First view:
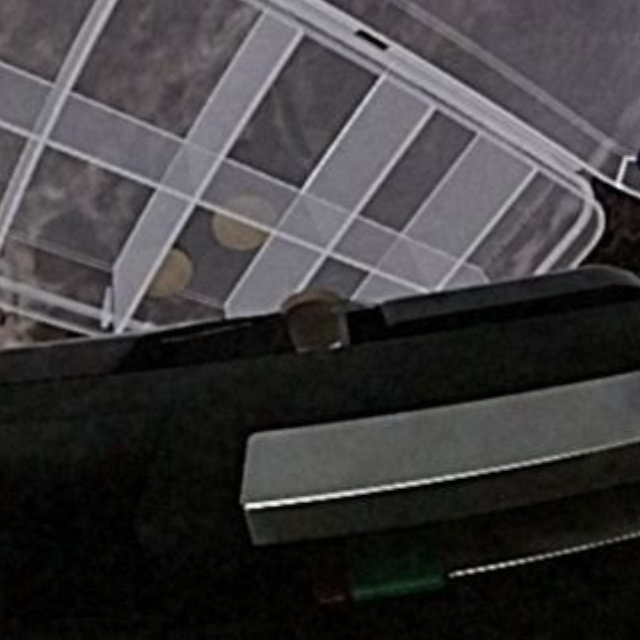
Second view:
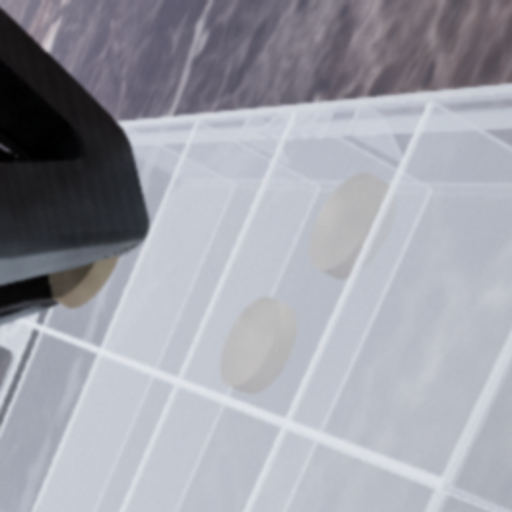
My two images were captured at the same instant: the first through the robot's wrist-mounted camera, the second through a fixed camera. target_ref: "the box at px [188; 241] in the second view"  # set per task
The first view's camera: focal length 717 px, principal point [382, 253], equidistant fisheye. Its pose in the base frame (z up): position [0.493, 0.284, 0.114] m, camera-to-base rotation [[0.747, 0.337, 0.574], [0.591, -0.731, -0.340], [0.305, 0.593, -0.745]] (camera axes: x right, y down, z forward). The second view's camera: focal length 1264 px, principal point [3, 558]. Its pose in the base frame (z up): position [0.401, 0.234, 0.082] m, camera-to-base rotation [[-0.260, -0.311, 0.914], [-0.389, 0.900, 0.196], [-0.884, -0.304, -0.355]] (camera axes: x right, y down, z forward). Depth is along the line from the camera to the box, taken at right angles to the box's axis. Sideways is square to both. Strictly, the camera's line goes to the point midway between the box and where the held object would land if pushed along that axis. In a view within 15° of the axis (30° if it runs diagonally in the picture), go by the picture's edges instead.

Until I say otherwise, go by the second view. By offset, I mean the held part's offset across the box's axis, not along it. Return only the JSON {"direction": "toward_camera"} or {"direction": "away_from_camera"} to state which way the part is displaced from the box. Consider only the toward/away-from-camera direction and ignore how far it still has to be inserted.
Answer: {"direction": "away_from_camera"}
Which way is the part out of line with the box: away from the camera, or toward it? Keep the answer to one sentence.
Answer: It is out of line away from the camera.
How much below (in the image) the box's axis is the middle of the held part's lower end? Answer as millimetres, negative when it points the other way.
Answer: 8
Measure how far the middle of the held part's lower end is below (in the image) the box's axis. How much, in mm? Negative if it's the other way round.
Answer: 8
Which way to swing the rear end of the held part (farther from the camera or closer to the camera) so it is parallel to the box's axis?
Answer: farther
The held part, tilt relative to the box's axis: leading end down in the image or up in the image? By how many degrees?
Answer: down, 7°
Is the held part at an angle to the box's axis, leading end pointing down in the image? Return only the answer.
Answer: yes
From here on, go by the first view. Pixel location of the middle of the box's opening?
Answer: [218, 297]
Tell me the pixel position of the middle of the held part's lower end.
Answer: [313, 308]
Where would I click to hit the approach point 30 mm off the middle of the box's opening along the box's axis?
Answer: [249, 434]
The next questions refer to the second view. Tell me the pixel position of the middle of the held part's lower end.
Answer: [99, 271]
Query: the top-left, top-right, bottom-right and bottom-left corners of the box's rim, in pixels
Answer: [197, 121], [291, 113], [177, 377], [102, 348]
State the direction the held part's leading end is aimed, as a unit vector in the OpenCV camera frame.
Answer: [0.79, 0.37, 0.49]
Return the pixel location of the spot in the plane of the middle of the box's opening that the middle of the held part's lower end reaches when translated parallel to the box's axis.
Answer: [122, 281]
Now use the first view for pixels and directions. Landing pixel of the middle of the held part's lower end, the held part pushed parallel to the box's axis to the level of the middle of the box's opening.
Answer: [308, 295]
